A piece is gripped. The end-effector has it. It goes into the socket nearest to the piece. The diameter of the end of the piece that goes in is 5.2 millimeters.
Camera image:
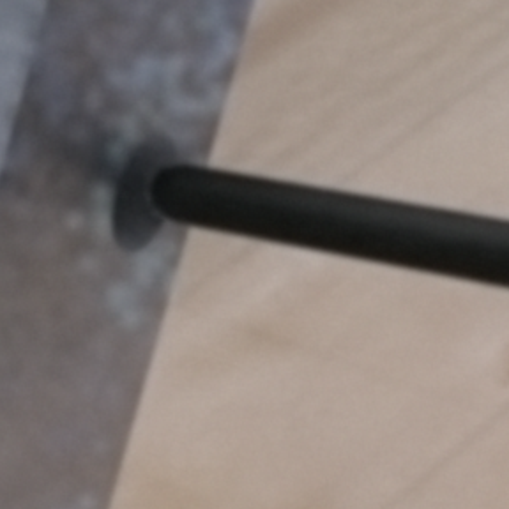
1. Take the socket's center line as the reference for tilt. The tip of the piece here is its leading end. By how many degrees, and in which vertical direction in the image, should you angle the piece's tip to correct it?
7.1° up
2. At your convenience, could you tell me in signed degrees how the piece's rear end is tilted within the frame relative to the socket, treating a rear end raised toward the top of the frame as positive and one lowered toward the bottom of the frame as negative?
+7.1°
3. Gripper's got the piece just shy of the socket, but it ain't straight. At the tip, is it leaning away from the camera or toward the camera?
Toward
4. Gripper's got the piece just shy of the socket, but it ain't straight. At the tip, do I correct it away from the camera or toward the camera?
Away
